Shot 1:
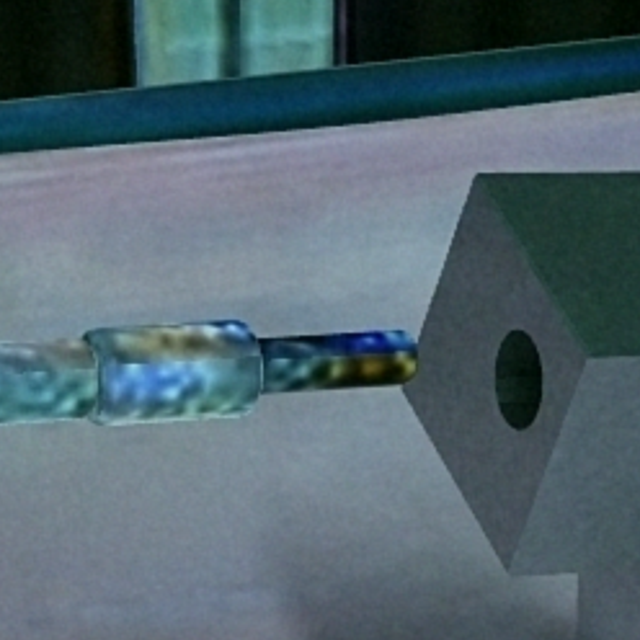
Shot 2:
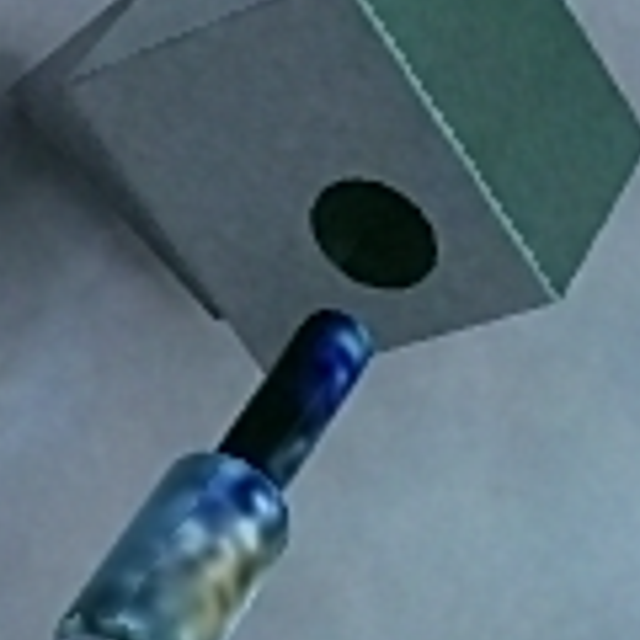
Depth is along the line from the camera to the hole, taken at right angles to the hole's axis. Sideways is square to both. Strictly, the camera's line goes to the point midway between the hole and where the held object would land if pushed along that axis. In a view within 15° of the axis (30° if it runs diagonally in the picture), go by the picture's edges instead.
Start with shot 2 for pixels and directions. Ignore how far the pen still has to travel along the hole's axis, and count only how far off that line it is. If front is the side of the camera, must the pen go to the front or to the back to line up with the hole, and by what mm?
To the back, 3.2 mm.
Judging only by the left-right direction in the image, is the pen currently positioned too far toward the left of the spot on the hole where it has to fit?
No
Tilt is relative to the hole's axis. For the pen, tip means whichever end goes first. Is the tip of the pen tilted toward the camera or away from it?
toward
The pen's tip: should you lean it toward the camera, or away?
away
